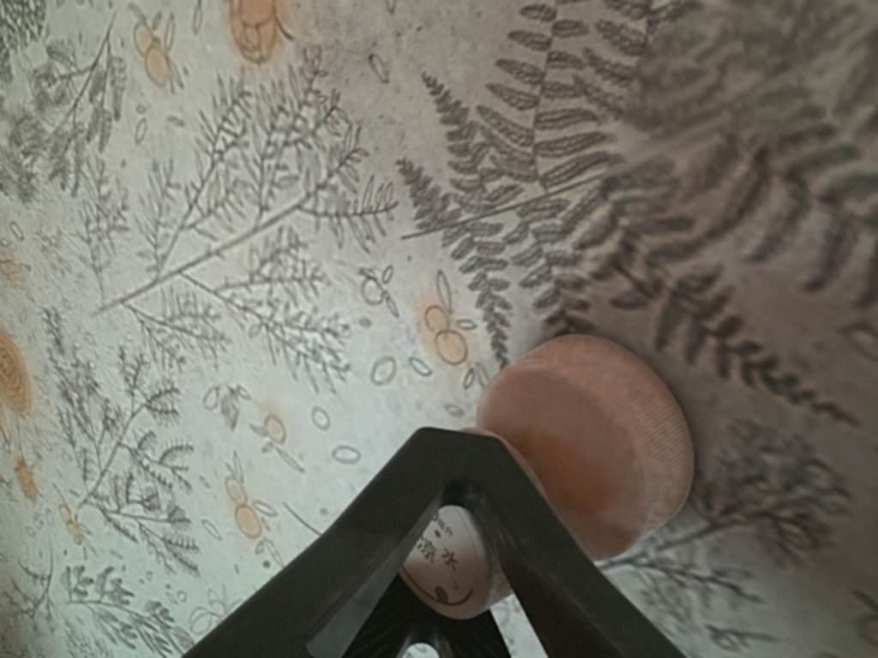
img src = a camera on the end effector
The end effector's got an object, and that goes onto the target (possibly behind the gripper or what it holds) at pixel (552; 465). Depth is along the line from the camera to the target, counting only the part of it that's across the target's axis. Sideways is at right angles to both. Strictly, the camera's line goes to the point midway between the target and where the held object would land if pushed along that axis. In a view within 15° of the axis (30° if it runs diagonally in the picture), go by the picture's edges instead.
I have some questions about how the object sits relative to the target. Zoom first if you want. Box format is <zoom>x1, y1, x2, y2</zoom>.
<zoom>340, 228, 770, 658</zoom>
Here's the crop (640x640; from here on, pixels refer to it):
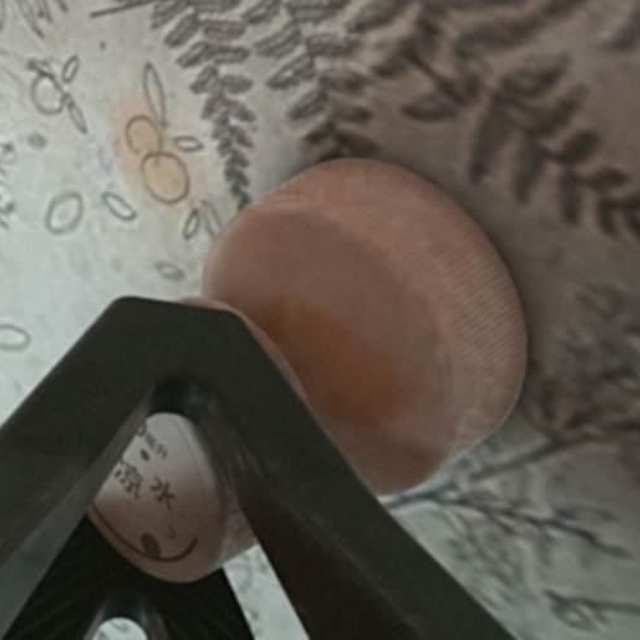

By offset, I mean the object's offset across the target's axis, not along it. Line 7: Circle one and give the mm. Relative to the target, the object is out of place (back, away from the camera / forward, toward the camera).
Back, away from the camera, 6.7 mm

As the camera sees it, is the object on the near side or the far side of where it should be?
the far side

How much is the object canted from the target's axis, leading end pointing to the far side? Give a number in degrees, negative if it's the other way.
-2

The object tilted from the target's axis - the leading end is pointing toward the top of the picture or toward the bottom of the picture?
Down

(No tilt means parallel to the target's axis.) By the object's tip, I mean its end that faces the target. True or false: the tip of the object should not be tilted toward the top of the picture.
False
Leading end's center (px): (226, 412)
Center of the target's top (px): (316, 353)
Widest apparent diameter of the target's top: 325 px
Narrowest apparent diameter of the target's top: 221 px
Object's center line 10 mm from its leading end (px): (164, 448)
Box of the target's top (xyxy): [195, 203, 455, 500]
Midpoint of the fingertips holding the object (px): (154, 408)
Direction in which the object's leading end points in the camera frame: [0.73, -0.29, 0.62]
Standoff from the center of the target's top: 10.9 mm
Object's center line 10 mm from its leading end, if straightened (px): (169, 451)
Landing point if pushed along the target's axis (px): (284, 374)
